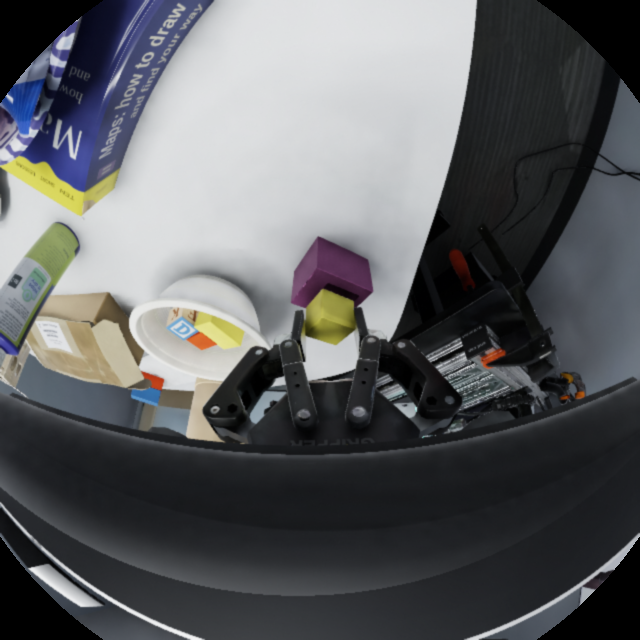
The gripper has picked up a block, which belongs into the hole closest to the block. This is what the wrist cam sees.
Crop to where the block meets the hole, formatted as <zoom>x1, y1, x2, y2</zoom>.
<zoom>300, 260, 400, 360</zoom>
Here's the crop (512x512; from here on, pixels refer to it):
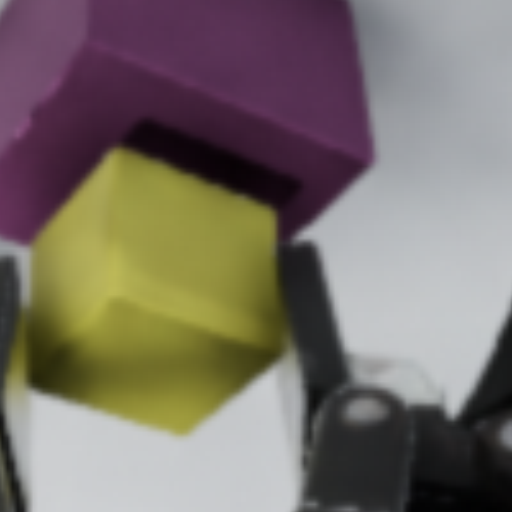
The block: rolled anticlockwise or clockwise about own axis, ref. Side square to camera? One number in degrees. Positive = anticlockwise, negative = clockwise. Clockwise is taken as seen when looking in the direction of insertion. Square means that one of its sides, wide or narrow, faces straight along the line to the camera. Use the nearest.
-31
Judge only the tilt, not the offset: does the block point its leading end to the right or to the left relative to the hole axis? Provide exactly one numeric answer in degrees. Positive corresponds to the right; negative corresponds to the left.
1
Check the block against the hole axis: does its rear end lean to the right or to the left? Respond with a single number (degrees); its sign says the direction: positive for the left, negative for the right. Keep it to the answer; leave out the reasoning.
1
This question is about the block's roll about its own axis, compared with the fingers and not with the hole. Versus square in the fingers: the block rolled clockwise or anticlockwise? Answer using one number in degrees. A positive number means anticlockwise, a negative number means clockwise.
-34
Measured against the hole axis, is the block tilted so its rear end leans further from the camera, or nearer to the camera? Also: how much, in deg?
0°
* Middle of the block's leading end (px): (152,224)
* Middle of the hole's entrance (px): (177,203)
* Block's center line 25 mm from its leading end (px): (151,358)
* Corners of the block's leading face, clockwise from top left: (116,140), (279,206), (182,297), (28,241)
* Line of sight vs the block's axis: 51°
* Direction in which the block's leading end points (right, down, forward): [0.02, -0.81, 0.58]
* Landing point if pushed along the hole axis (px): (151,189)
